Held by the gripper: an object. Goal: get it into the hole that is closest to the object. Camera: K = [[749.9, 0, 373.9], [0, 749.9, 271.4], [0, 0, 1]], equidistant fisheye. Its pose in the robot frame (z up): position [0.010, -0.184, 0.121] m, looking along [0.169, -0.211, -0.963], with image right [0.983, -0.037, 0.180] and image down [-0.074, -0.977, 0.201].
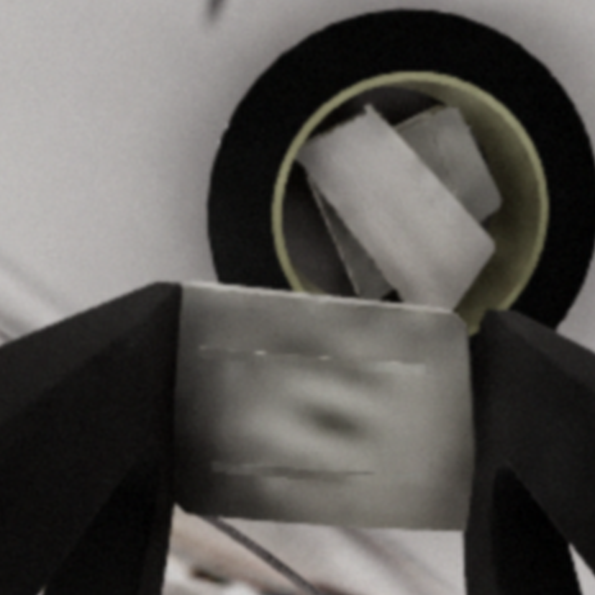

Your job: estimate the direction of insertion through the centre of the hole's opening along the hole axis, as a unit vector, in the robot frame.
[0.00, 0.00, -1.00]
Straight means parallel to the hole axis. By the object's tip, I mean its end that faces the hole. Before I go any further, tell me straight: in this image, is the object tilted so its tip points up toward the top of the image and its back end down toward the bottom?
No
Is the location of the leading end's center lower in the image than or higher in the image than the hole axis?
Lower
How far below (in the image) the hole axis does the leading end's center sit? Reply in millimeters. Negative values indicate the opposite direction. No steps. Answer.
13
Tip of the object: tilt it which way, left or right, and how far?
5° to the left
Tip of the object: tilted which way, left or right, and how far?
5° to the right
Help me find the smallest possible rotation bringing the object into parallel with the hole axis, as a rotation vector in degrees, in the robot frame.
[11, 5, 0]
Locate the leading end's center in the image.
(325, 397)
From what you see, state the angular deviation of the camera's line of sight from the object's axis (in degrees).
11
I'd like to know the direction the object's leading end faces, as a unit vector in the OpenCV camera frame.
[-0.09, -0.02, 1.00]
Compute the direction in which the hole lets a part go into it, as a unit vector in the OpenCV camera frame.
[-0.18, -0.20, 0.96]
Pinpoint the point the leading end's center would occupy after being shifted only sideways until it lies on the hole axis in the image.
(493, 258)
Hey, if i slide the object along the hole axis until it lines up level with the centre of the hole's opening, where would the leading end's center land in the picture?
(298, 313)
